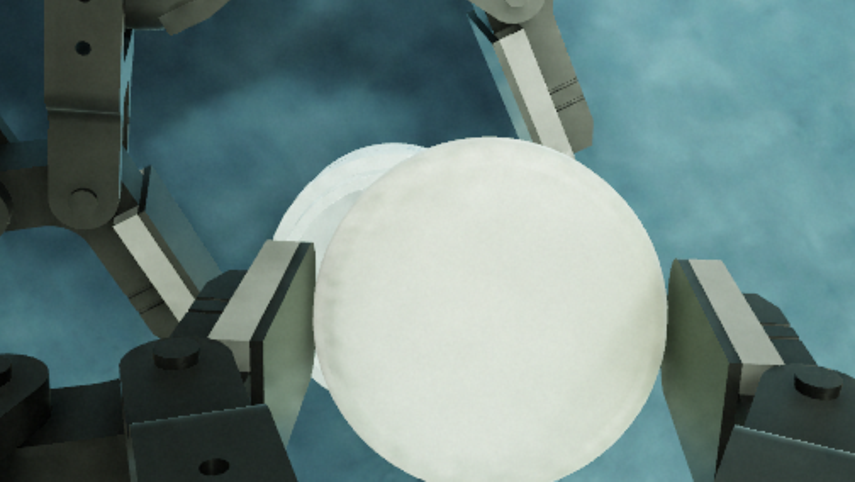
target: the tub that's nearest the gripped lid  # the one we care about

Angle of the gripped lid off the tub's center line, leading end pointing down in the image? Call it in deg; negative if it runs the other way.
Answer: 4

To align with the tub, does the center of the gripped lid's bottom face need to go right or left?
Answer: left

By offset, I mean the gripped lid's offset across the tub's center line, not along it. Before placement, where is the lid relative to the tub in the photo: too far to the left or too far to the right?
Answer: It's too far to the right.

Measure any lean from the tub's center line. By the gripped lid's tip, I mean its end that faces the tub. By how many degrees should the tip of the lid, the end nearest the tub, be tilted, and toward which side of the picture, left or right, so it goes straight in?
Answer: 4° to the left

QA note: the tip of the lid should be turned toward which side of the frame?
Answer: Left

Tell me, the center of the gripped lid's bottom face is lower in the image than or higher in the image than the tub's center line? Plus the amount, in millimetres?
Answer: higher, 2.0 mm

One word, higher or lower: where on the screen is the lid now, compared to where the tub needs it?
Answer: higher

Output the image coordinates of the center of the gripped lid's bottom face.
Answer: [489, 307]

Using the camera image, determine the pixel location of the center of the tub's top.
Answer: [396, 292]

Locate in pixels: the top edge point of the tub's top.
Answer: [395, 172]

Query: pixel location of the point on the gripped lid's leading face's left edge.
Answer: [319, 308]

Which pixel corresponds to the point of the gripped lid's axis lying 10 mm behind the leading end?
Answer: [490, 318]

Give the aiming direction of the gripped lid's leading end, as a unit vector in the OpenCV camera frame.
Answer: [-0.01, -0.05, 1.00]

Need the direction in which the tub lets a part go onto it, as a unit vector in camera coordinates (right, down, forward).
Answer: [-0.08, -0.11, 0.99]

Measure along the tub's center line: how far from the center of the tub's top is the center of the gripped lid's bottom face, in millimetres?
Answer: Can't tell exactly when looking along the axis: probably 18 to 38 mm. A side view would help.

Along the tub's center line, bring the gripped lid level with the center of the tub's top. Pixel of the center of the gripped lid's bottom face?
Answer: [477, 280]

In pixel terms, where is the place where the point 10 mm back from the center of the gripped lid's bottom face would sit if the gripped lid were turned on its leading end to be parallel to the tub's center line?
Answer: [495, 322]
